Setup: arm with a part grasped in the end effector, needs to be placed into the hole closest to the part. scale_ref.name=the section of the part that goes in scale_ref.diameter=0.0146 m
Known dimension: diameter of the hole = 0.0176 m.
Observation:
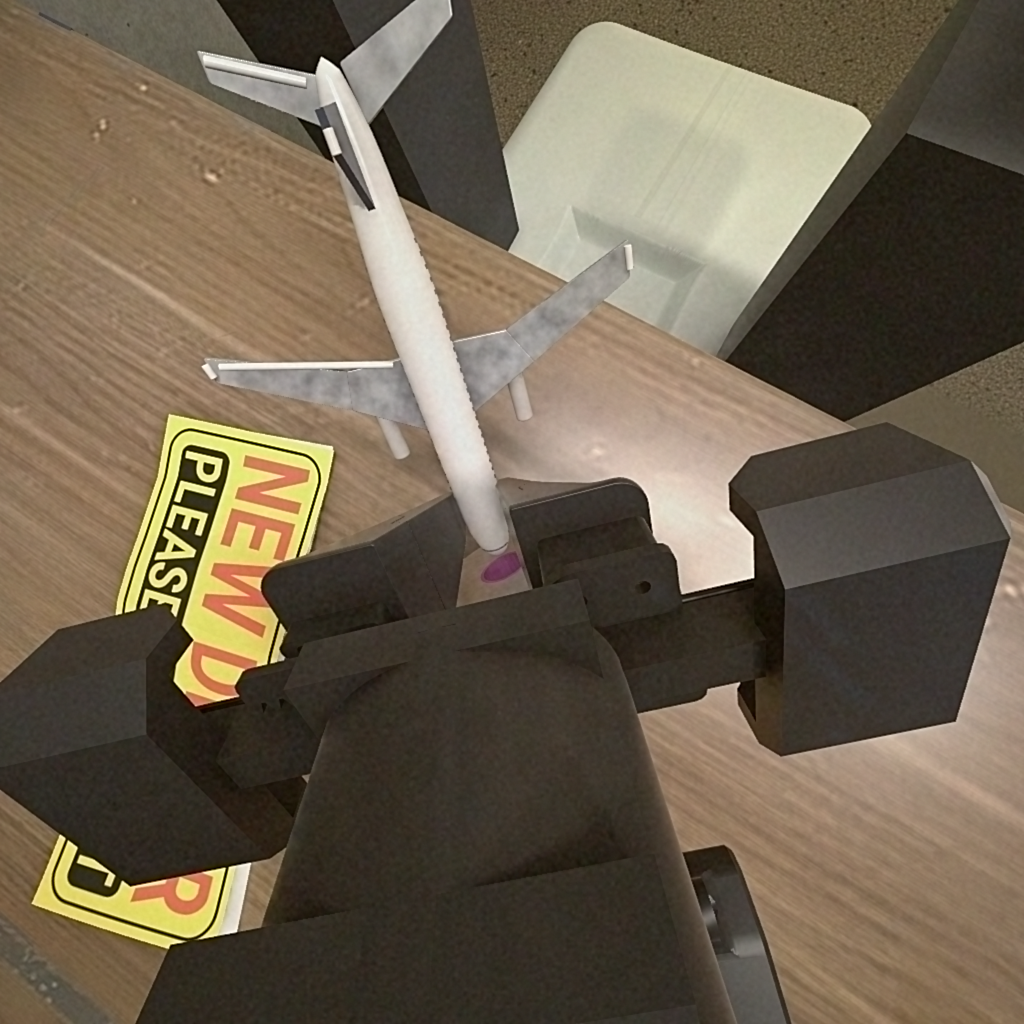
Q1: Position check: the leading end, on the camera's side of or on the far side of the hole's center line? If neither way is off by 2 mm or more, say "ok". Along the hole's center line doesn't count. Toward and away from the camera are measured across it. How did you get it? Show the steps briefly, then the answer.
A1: Leading end at (498, 552), hole at (504, 566)
Gap along the axis ≈ 4.1 mm
Pushed straight in, it lands at (503, 561)
Its miss has a component of 4.8 px away from the camera
Scale that way ≈ 1.09 px/mm
Offset = 4.8 / 1.09 = 4.4 mm
Answer: far side

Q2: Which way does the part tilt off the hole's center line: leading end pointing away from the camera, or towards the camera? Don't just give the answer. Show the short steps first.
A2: If it were straight, the part would be seen about 67° from end-on
It's seen about 50° from end-on
Its rear end leans 67 - 50 = 17° towards the camera, so its leading end points away from the camera
Answer: away

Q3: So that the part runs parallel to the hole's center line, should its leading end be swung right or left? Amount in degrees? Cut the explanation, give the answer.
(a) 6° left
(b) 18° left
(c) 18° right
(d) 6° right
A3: d
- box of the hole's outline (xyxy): [483, 552, 525, 580]
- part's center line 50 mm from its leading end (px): (457, 440)
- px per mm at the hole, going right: 2.7
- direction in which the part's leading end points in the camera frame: [0.25, 0.77, 0.58]
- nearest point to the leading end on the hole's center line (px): (499, 557)
